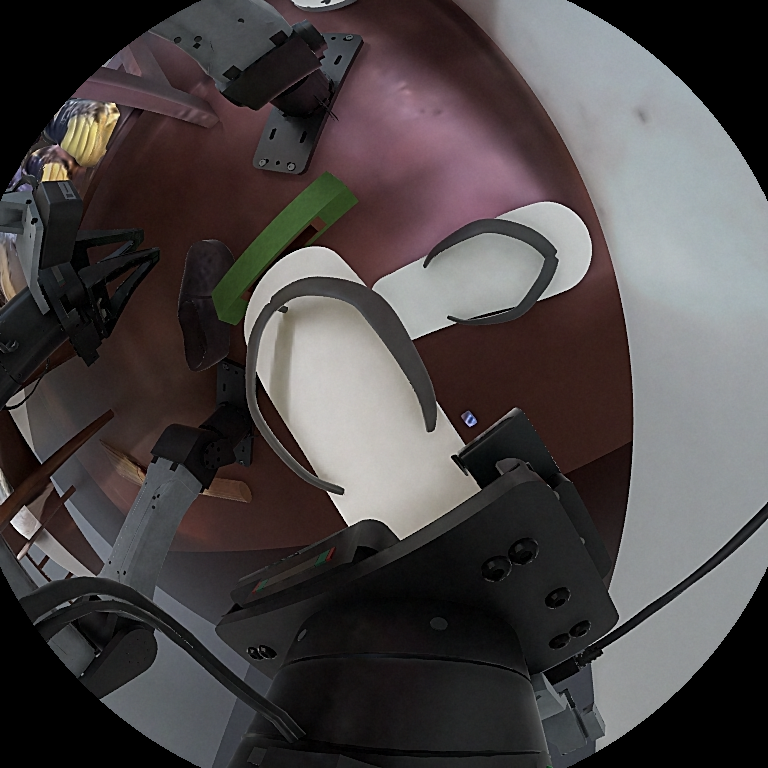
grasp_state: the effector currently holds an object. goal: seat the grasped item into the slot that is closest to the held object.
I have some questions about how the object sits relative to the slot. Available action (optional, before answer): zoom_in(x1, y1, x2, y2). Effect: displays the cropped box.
zoom_in(70, 130, 530, 590)
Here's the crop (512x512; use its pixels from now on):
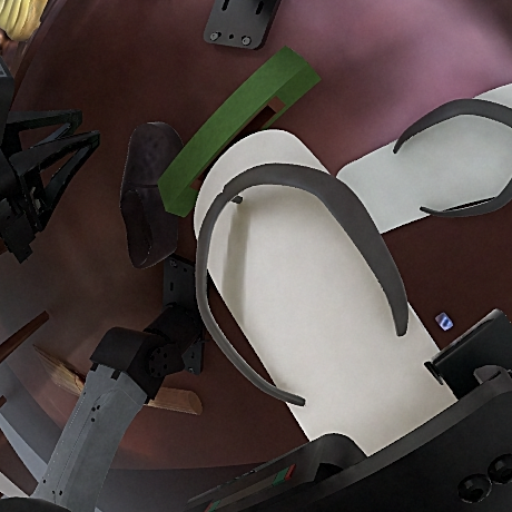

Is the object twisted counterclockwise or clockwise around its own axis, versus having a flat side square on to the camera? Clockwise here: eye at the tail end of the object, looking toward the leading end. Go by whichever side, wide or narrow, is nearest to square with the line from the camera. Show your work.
Across its leading end, its midline runs from [217, 167] to [239, 146]
Square to the camera, that would run from [214, 165] to [241, 149]
So it's rolled about 19° counterclockwise
So: Counterclockwise

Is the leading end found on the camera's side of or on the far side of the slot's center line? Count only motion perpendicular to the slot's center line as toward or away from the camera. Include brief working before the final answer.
Leading end at [228, 157], slot at [235, 145]
Gap along the axis ≈ 5.2 mm
Pushed straight in, it lands at [226, 153]
Its miss has a component of 2.2 px away from the camera
Scale that way ≈ 0.92 px/mm
Offset = 2.2 / 0.92 = 2.4 mm
So: Far side

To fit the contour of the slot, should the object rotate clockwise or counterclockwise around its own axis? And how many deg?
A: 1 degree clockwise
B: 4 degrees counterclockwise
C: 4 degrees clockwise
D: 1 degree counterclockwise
B

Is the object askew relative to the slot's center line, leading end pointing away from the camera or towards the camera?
Away

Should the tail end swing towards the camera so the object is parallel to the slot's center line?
No

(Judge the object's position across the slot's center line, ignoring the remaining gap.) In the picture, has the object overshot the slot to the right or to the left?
It has overshot to the left.

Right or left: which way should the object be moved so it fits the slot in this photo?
right
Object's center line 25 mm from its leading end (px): [237, 174]
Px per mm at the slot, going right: 1.3
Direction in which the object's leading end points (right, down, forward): [-0.53, -0.75, 0.40]
